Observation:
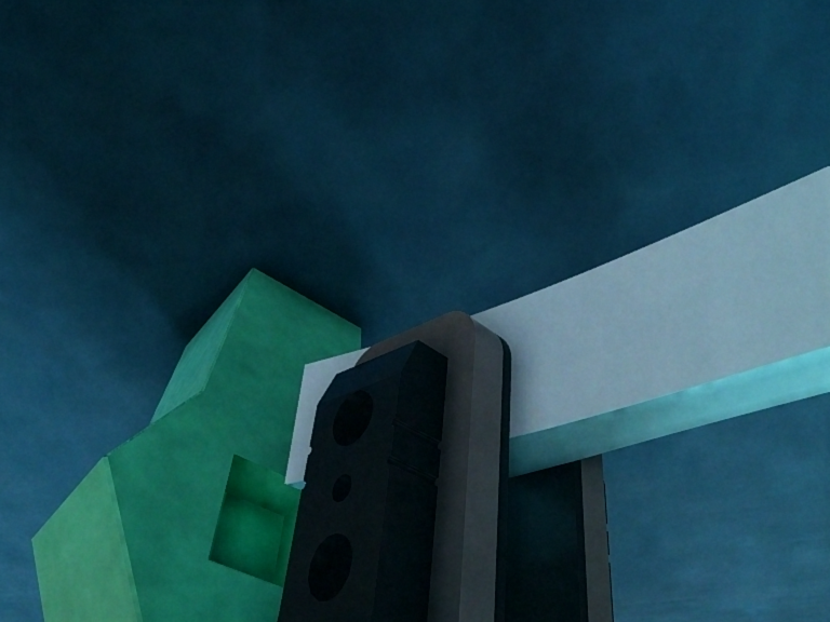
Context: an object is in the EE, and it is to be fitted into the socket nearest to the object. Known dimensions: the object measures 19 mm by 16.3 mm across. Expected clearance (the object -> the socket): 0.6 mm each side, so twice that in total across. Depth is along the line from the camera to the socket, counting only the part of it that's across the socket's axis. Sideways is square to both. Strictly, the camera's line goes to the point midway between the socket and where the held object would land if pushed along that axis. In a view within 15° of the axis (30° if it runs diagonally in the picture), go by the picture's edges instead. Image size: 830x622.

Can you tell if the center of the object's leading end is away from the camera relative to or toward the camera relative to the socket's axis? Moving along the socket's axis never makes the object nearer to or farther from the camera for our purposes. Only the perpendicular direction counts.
toward
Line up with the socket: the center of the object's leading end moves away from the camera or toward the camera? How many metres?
away, 0.0008 m
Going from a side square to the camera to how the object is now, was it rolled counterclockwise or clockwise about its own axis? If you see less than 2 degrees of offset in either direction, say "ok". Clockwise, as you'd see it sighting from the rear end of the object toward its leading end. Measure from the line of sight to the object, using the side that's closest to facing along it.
clockwise
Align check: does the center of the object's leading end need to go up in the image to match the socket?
no
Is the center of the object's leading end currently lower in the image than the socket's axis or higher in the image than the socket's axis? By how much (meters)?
higher, 0.0031 m
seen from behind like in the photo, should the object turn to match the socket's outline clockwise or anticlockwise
clockwise
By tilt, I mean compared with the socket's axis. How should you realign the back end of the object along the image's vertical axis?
Tilt it up
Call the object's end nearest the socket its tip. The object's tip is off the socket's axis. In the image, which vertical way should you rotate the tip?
Down
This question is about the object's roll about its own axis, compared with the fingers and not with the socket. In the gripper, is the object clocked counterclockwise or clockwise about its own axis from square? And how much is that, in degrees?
clockwise, 0.1 degrees
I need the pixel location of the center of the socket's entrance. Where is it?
(267, 522)
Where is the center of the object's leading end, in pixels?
(336, 440)
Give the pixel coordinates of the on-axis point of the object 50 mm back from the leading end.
(632, 336)
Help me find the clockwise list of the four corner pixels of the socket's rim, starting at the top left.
(234, 453), (317, 490), (302, 594), (207, 559)
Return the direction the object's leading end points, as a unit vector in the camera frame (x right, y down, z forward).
[-0.73, 0.34, 0.60]
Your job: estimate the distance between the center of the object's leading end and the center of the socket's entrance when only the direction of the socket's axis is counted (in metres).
0.0254 m
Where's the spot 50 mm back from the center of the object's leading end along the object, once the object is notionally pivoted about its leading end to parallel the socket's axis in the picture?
(580, 238)
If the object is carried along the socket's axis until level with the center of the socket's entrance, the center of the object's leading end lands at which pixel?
(252, 510)
